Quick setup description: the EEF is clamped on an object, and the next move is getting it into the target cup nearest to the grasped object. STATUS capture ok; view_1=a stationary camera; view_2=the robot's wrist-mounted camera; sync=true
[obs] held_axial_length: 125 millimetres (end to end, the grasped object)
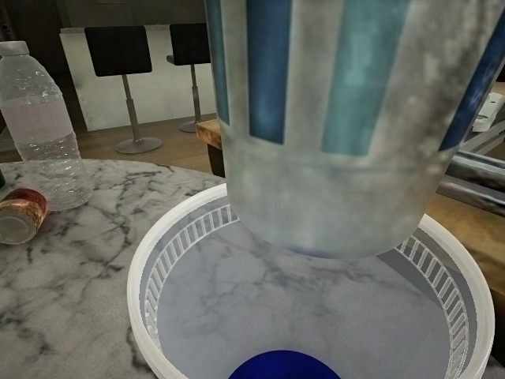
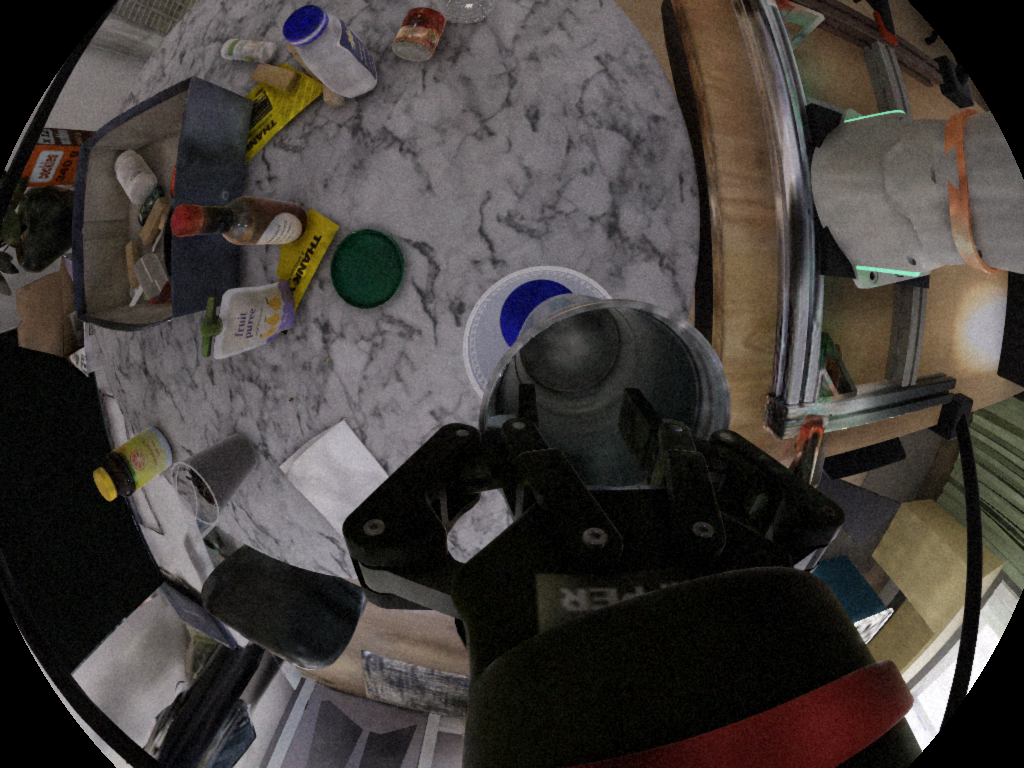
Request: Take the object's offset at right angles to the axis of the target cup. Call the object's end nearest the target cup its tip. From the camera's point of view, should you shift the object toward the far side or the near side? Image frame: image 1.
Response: The near side
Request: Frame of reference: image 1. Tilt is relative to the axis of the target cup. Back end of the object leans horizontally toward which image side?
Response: Right
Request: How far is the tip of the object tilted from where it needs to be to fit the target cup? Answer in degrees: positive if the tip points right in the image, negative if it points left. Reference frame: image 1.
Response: -4°
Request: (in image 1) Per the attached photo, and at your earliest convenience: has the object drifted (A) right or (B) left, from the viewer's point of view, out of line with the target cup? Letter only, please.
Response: A
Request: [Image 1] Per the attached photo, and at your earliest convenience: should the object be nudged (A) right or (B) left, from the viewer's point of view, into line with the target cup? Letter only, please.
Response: B
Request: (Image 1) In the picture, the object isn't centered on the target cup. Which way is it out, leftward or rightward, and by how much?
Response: Rightward, 5.6 mm
